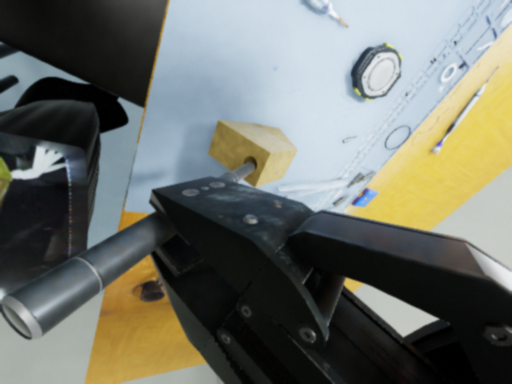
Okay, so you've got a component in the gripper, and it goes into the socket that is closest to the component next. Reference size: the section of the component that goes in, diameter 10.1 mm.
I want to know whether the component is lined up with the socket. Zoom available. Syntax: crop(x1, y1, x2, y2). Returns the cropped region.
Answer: crop(210, 140, 310, 240)
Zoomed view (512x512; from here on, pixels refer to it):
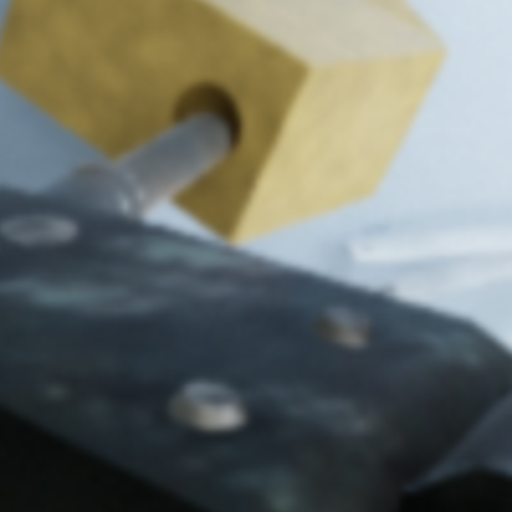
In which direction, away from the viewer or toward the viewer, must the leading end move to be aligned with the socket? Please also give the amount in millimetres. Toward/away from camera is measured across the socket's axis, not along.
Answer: away, 4 mm
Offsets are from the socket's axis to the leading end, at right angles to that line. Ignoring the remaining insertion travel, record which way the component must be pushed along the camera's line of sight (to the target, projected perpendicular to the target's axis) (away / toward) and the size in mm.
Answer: Away, 4 mm
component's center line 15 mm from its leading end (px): x=163, y=166
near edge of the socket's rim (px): x=240, y=116
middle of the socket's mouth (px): x=206, y=123
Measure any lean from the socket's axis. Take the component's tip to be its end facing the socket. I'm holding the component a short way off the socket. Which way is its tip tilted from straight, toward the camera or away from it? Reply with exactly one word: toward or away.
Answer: away
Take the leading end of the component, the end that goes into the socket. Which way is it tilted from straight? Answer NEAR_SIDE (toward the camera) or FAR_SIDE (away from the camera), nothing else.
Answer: FAR_SIDE
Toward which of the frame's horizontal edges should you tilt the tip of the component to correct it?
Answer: Toward the bottom edge
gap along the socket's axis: 5 mm
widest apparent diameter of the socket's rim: 82 px
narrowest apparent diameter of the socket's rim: 67 px
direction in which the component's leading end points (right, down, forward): [0.34, -0.34, 0.88]
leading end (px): x=209, y=135
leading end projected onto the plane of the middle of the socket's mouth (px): x=231, y=131
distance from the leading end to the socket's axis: 4 mm
